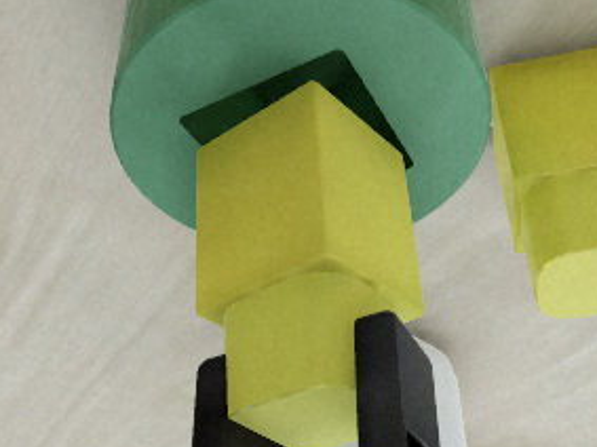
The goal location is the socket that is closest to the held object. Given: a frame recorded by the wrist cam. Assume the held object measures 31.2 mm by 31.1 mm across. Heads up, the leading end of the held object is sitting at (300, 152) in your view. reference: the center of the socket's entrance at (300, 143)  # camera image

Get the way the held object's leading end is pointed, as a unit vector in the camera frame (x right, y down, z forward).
[-0.05, -0.88, 0.48]
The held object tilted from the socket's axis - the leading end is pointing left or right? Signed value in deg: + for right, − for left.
-2.1
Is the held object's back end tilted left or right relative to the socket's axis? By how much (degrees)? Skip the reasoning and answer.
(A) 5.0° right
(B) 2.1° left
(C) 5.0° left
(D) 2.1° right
D
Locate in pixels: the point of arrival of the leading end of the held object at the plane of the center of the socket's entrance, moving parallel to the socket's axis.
(300, 145)
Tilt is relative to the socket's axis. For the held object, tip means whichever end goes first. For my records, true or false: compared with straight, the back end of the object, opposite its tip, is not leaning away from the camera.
False
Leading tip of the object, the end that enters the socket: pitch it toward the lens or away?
Away
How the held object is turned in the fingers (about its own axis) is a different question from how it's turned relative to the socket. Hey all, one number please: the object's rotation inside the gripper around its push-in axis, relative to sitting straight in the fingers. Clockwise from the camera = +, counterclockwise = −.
-11.0°
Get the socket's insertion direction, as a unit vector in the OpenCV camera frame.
[-0.01, -0.83, 0.55]
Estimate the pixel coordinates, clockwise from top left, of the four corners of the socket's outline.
(176, 119), (341, 46), (415, 166), (268, 218)
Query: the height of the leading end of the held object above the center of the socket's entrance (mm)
2.0 mm
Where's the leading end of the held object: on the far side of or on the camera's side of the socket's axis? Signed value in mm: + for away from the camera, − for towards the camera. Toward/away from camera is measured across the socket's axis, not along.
0.7
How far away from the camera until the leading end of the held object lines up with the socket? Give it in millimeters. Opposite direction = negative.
-0.7
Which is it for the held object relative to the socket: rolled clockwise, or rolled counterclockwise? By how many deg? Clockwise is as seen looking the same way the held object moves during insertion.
counterclockwise, 10.8°
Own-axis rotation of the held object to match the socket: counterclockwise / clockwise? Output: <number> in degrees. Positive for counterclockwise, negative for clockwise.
-10.8
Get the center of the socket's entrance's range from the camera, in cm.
17.0 cm
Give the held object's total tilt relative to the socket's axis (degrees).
5.4°
